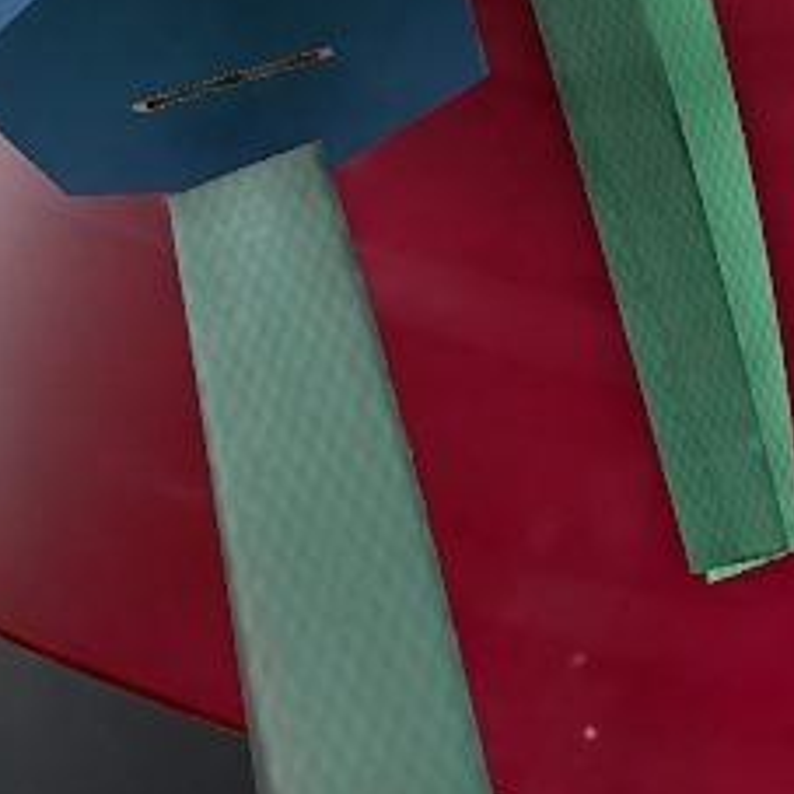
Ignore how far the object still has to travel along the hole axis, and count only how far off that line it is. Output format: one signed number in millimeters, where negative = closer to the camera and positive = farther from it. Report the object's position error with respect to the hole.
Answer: 6.7
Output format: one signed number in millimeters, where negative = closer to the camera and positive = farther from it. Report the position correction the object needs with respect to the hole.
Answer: -6.7
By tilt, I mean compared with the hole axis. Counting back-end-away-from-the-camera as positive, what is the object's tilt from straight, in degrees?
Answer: -14.6 degrees
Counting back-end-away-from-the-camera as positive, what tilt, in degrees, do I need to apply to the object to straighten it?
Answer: 14.6 degrees
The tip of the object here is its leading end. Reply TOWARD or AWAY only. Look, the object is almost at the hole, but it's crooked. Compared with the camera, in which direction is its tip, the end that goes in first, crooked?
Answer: AWAY
